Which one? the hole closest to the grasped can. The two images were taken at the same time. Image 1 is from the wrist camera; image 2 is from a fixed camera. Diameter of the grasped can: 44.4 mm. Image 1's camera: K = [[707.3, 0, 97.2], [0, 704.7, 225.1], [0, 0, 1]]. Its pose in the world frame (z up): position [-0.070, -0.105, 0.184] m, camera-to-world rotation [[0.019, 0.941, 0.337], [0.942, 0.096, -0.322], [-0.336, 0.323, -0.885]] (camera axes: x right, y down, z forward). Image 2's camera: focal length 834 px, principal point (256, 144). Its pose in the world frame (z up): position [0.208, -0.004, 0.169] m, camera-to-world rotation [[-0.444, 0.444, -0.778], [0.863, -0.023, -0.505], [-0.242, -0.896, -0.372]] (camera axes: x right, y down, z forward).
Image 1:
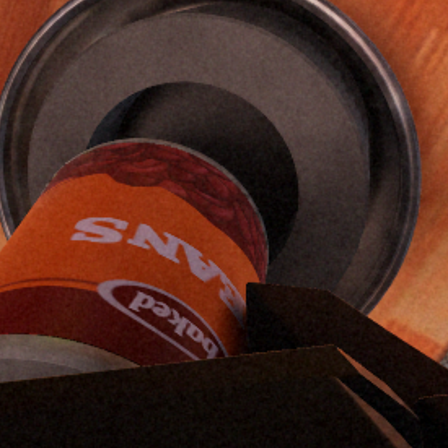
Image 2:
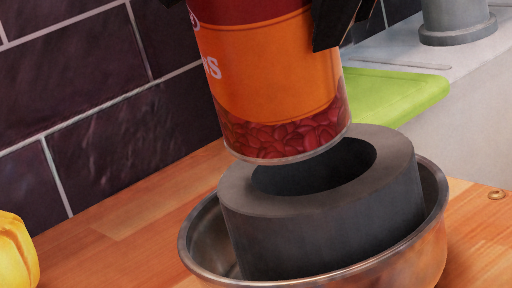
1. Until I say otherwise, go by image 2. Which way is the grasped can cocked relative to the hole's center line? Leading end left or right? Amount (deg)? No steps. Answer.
Left, 1°

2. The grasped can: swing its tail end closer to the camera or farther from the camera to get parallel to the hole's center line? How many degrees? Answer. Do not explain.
Farther, 9°

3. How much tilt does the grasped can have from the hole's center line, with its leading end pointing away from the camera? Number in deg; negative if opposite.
9

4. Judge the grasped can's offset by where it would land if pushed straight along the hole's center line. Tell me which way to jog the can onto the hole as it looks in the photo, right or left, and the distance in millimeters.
Right, 6 millimeters

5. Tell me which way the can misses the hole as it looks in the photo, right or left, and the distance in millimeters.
Left, 6 millimeters

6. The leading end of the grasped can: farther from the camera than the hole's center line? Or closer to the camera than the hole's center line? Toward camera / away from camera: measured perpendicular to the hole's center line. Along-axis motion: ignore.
Closer

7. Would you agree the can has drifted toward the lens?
Yes
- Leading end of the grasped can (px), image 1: (147, 248)
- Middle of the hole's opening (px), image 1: (184, 192)
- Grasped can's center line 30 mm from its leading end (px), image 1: (111, 343)
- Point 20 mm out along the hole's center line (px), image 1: (158, 224)
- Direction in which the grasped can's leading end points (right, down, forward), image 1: [0.24, -0.45, 0.86]
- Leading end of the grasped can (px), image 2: (287, 128)
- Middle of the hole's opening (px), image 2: (313, 164)
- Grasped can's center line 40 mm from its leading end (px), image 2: (263, 22)
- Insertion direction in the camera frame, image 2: [0.24, 0.90, 0.37]
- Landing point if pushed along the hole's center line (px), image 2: (298, 173)
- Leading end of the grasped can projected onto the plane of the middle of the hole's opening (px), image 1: (169, 219)

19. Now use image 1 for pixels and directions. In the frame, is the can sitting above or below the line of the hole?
Below

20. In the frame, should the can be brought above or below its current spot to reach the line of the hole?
Above
